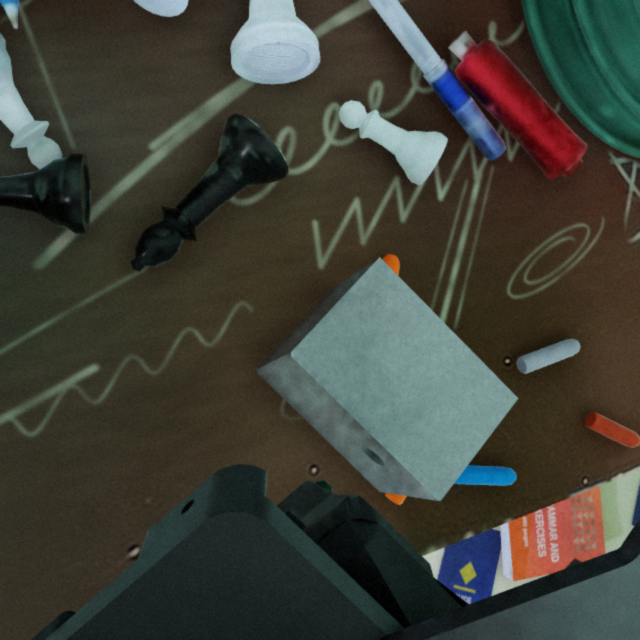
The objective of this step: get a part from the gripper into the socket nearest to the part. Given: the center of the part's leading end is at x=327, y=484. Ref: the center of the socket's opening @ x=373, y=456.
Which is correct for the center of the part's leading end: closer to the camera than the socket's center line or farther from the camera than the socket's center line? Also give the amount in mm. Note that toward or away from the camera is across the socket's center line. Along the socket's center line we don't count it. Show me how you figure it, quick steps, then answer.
Leading end at x=327, y=484, socket at x=373, y=456
Gap along the axis ≈ 15.7 mm
Pushed straight in, it lands at x=362, y=442
Its miss has a component of 3.6 px closer to the camera
Scale that way ≈ 0.83 px/mm
Offset = 3.6 / 0.83 = 4.3 mm
Answer: 4.3 mm closer
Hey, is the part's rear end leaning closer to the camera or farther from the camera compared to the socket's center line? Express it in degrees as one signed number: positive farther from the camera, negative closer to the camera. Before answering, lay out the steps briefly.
Leading end at x=327, y=484
10 mm back along its center line: x=303, y=511
If it were straight, that would be at x=304, y=512
The difference has a component of 0.4 px farther from the camera
At about 0.46 px/mm, that's 0.4 / 0.46 = 0.9 mm
Its rear end leans asin(0.9 / 10) = 5° that way, so its leading end points closer to the camera
Answer: +5
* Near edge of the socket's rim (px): x=375, y=453
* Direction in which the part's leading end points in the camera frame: [0.67, -0.71, 0.23]
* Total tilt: 6 deg
